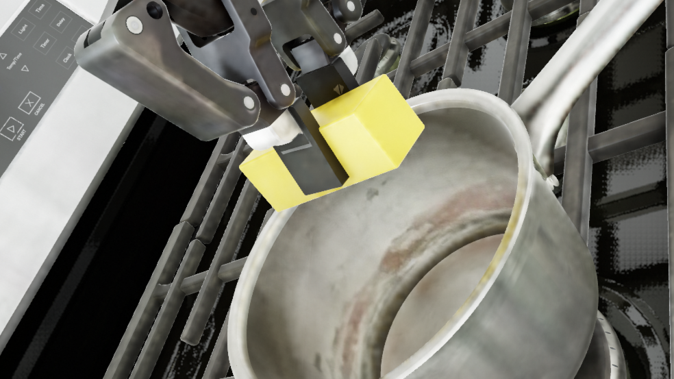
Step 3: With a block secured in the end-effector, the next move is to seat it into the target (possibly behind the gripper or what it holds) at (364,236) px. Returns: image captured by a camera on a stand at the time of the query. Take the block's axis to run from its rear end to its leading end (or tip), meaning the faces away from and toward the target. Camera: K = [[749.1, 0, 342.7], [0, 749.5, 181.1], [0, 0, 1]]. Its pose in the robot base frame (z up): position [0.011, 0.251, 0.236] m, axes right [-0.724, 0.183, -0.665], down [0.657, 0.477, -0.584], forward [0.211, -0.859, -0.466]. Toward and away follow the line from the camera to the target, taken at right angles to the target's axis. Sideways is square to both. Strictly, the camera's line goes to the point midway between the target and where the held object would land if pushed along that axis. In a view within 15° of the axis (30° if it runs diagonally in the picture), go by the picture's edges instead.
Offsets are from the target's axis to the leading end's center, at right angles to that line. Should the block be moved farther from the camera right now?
No
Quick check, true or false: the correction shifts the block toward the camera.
True
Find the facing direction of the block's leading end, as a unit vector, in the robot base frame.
[0.11, 0.21, -0.97]
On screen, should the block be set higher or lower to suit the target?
lower
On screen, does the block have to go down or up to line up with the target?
Down
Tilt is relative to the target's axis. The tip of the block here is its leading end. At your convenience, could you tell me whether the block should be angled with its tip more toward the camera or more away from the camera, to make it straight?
Away
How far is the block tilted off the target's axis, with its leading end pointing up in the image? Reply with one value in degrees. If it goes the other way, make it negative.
-9
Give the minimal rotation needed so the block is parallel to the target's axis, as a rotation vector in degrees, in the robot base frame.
[-12, 6, 0]
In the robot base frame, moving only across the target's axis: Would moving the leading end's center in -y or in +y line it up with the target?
+y
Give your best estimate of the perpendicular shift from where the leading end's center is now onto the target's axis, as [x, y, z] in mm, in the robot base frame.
[9.1, 25.7, 0.0]
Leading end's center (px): x=347, y=172
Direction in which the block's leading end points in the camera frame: [0.60, 0.74, 0.29]
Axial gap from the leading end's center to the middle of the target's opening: 13.1 mm
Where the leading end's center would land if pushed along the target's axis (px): x=367, y=190
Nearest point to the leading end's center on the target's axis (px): x=343, y=218
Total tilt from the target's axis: 14 degrees
